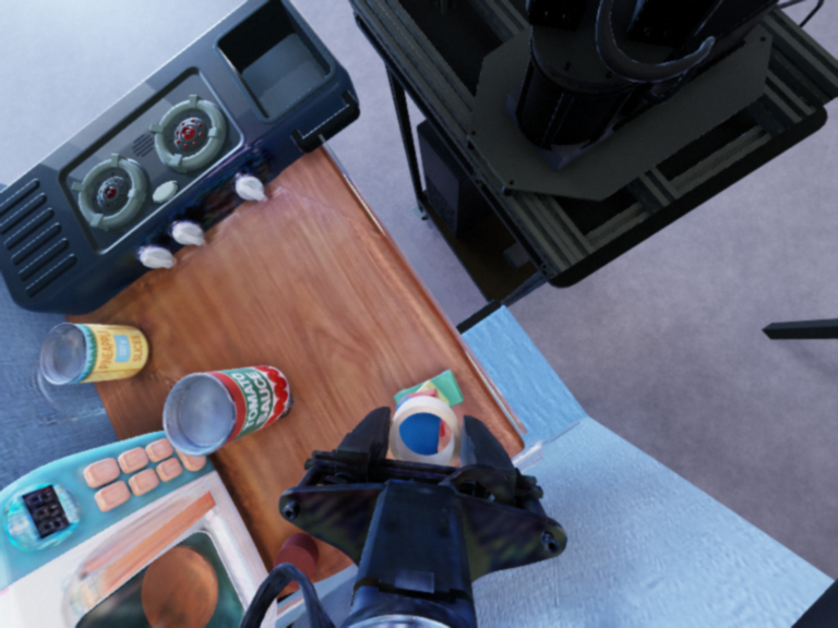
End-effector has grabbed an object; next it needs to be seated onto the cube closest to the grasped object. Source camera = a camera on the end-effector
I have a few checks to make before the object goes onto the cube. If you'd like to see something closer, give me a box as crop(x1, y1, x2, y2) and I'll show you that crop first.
crop(350, 370, 460, 480)
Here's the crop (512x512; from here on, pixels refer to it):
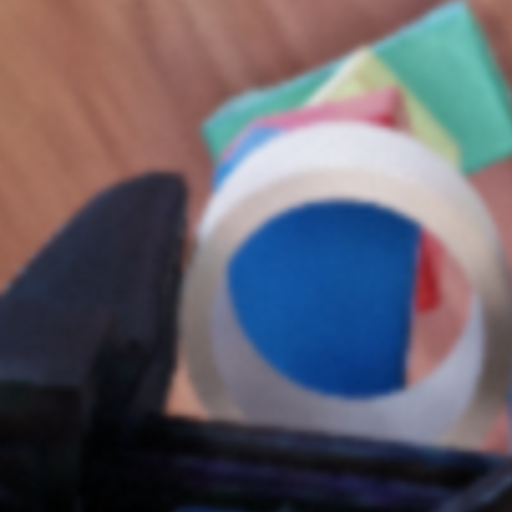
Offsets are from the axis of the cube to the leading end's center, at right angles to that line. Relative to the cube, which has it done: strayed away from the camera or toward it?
toward
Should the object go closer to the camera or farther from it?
Farther
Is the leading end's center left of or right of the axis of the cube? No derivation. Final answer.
Right
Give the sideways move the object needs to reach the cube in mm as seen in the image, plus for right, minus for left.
-4.7 mm
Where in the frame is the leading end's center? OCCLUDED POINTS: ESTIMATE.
(350, 275)
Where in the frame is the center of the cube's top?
(306, 293)
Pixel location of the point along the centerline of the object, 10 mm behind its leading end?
(348, 314)
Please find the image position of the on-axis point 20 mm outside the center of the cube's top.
(285, 347)
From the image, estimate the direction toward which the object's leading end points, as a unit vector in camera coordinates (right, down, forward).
[0.05, -0.04, 1.00]
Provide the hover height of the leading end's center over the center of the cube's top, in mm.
6.7
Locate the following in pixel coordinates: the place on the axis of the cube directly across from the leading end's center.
(300, 310)
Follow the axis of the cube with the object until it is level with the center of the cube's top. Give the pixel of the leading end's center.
(354, 260)
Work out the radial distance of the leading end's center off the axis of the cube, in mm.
8.0
